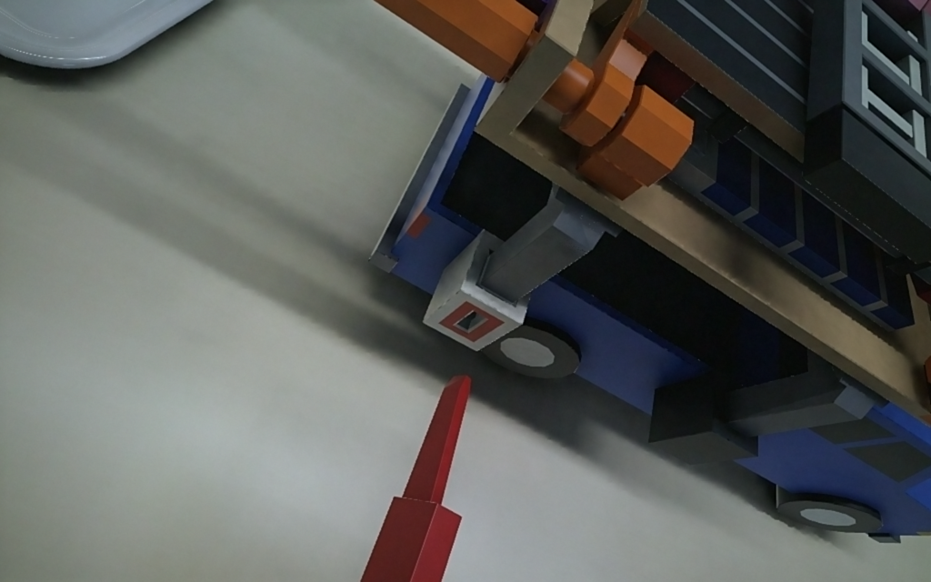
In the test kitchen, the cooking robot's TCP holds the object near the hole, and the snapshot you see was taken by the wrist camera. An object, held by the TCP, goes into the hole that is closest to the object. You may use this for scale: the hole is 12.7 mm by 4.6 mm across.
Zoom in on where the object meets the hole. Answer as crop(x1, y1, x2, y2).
crop(350, 260, 580, 490)
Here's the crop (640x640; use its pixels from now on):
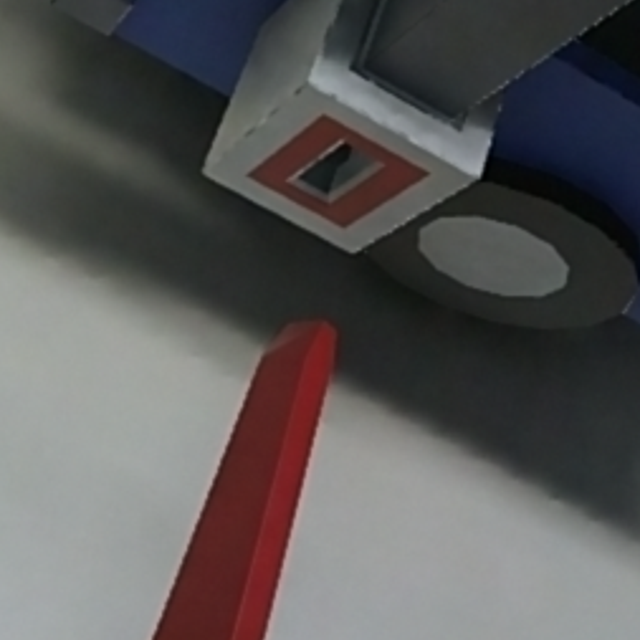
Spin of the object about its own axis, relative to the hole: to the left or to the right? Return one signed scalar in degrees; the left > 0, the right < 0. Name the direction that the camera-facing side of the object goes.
-18.2
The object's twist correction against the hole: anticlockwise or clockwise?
The twist correction is anticlockwise.
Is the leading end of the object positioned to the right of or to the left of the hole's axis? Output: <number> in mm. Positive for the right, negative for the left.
3.3
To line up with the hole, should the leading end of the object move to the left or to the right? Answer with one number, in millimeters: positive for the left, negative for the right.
3.3
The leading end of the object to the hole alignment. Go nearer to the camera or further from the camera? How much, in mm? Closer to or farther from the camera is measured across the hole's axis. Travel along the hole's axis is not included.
Further, 2.7 mm
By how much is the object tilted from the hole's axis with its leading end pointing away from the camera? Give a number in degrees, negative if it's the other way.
-0.9
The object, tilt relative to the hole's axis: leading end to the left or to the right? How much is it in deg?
Right, 0.4°
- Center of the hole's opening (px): (334, 174)
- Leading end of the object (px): (311, 326)
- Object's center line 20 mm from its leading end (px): (245, 504)
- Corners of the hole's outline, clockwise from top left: (291, 182), (343, 143), (381, 165), (327, 202)
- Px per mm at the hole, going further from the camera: 4.2
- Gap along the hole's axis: 19.6 mm
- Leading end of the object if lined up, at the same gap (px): (278, 324)
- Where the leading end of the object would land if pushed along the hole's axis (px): (366, 173)
